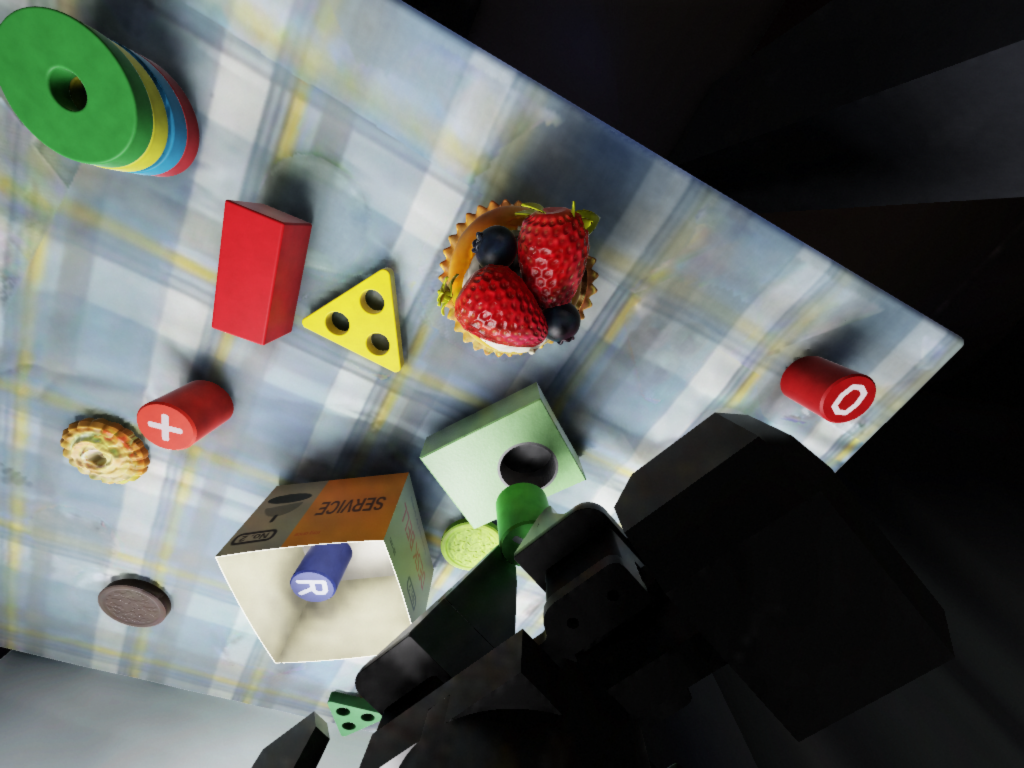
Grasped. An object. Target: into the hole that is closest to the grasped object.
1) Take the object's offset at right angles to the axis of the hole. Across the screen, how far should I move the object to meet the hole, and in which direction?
5 mm to the right
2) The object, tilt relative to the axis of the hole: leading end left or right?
left
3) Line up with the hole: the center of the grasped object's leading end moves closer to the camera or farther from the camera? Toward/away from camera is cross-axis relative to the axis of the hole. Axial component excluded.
closer
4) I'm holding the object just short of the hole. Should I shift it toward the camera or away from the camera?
I should shift it toward the camera.
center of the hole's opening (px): [527, 468]
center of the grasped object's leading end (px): [521, 503]
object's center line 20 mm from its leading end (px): [526, 530]
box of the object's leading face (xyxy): [495, 481, 546, 523]
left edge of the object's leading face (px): [495, 506]
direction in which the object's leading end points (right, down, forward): [-0.10, -0.37, 0.93]
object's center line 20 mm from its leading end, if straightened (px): [523, 530]
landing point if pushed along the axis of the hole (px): [519, 484]
